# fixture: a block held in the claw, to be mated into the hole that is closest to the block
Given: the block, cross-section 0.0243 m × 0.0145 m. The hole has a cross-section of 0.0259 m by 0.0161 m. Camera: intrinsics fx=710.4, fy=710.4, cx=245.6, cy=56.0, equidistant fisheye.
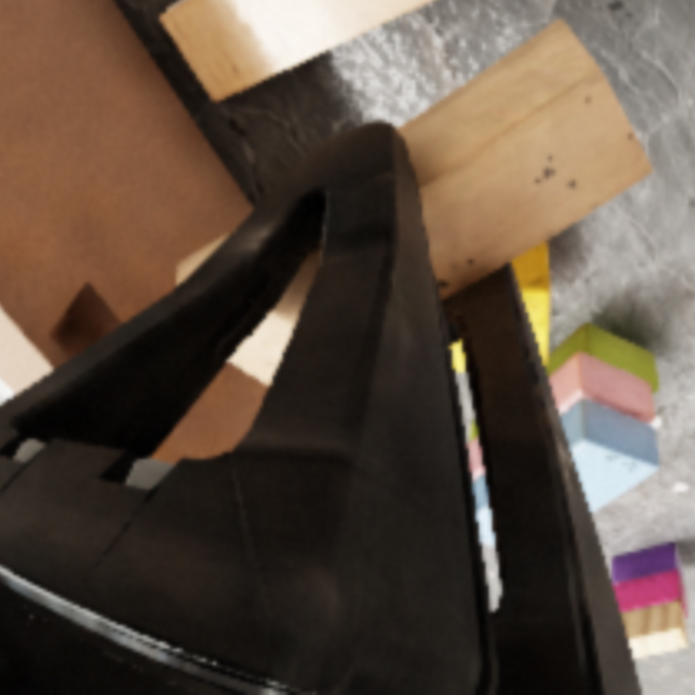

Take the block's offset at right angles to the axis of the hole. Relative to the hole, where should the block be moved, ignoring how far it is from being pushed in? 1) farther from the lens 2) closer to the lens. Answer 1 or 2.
2
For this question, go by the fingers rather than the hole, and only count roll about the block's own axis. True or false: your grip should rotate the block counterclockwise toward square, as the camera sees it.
False
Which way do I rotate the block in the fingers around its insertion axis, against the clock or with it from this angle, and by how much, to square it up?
With the clock, 7.5°
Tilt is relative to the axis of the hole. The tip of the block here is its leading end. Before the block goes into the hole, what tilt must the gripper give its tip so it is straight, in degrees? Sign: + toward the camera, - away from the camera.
-3.3°
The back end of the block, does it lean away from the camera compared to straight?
Yes
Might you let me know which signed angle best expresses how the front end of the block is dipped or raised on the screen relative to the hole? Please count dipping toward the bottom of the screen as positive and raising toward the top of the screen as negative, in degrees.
+11.1°
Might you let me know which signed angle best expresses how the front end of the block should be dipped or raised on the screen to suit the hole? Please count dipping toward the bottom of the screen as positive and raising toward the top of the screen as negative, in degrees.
-11.1°
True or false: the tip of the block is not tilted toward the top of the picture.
True
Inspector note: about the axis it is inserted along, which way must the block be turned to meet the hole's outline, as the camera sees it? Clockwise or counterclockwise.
clockwise
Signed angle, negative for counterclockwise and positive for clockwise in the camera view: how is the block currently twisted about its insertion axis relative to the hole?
-16.2°
